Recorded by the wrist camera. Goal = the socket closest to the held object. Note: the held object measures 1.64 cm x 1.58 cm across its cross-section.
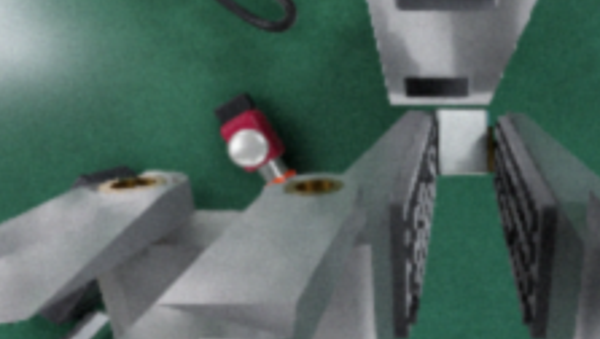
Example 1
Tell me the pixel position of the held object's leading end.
(454, 110)
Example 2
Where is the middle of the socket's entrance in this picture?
(438, 88)
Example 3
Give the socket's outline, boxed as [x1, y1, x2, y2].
[403, 76, 475, 98]
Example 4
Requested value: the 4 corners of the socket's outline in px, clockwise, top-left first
(403, 76), (475, 77), (468, 98), (405, 98)
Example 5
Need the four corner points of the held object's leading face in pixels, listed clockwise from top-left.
(416, 113), (437, 107), (494, 108), (468, 113)
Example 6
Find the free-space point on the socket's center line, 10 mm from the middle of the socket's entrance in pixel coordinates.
(439, 123)
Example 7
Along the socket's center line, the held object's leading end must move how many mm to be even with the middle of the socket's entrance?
7.3 mm
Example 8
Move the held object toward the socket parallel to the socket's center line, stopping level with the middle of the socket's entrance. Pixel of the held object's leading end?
(453, 84)
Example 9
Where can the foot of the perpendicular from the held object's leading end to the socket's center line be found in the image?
(438, 114)
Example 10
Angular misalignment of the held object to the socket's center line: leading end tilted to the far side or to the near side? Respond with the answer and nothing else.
Near side
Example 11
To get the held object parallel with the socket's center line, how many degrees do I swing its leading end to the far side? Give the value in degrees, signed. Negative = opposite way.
10
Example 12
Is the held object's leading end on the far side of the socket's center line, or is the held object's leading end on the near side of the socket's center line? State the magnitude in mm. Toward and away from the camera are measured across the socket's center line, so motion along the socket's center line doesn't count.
Unclear from this view: somewhere between 10.0 mm to the near side and 0.0 mm. A closer look or another angle would help.
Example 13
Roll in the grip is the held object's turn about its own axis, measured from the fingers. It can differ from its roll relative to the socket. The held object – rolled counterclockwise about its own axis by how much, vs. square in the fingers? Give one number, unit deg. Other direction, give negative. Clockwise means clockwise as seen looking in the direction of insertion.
-25
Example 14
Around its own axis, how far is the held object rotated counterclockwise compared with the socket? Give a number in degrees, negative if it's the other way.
-20
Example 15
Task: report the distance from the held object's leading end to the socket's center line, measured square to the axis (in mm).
5.2
